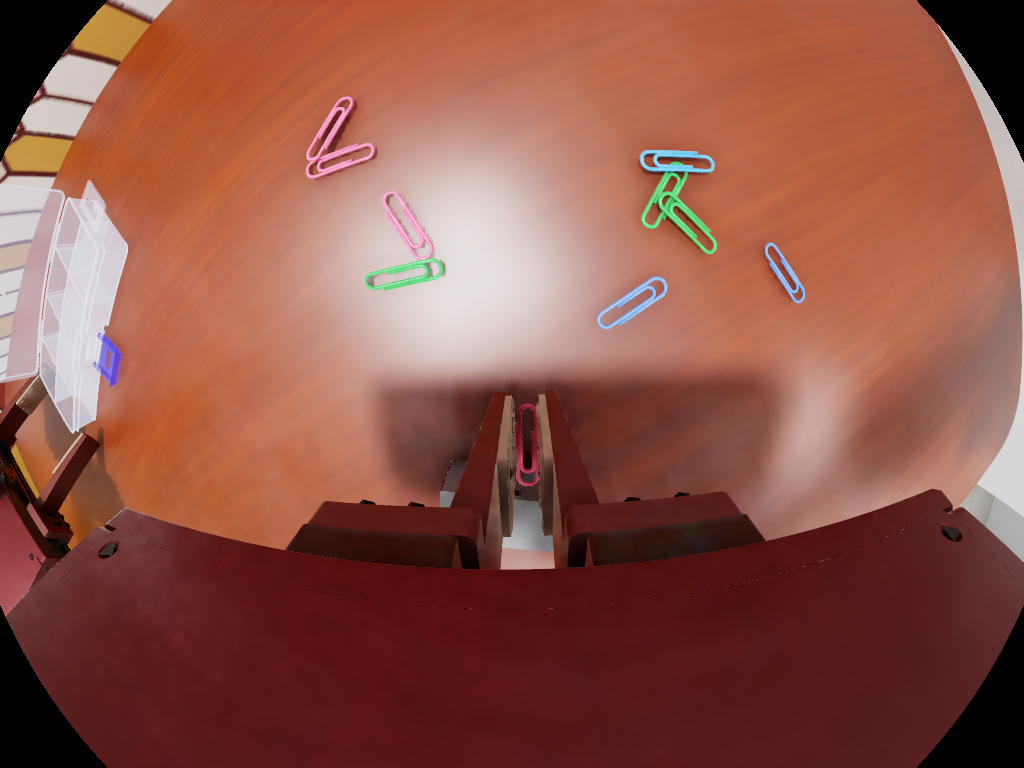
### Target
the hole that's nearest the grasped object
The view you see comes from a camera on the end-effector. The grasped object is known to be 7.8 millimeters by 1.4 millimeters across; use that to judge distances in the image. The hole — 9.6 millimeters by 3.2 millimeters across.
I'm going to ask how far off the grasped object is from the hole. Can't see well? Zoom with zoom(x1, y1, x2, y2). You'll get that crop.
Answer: zoom(460, 390, 590, 520)
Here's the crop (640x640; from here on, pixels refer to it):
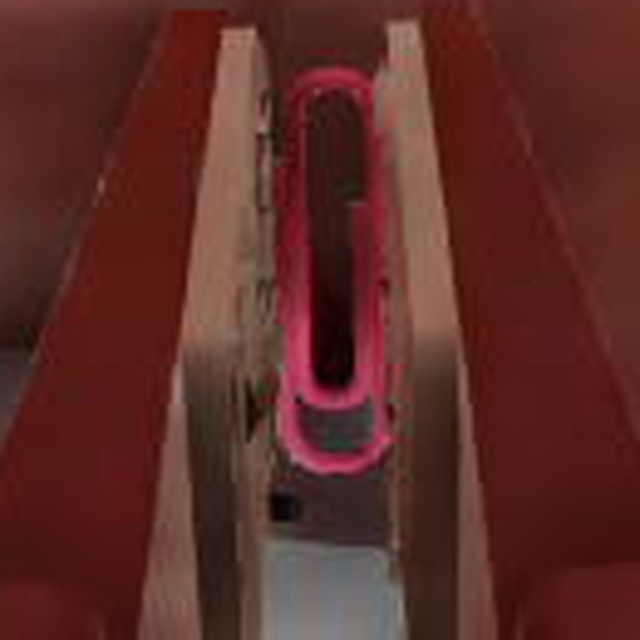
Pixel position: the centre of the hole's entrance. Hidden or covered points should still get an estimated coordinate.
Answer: (226, 501)
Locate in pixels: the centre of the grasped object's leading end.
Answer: (336, 474)
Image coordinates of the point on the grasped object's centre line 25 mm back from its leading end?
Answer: (324, 116)
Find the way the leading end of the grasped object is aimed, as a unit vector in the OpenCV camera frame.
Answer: [0.04, 0.98, 0.19]
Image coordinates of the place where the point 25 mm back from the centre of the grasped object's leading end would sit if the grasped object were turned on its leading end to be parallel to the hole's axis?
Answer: (385, 130)
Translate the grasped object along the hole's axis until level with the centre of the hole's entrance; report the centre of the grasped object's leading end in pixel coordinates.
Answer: (330, 514)
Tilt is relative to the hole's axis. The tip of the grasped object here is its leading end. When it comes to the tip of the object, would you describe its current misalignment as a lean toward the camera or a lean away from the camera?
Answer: Toward
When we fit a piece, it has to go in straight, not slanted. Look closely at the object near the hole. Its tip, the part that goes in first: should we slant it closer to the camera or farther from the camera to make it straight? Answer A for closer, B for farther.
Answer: B
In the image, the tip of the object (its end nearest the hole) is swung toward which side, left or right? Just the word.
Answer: right
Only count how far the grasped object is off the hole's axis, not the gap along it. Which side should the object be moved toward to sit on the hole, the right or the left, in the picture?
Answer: left
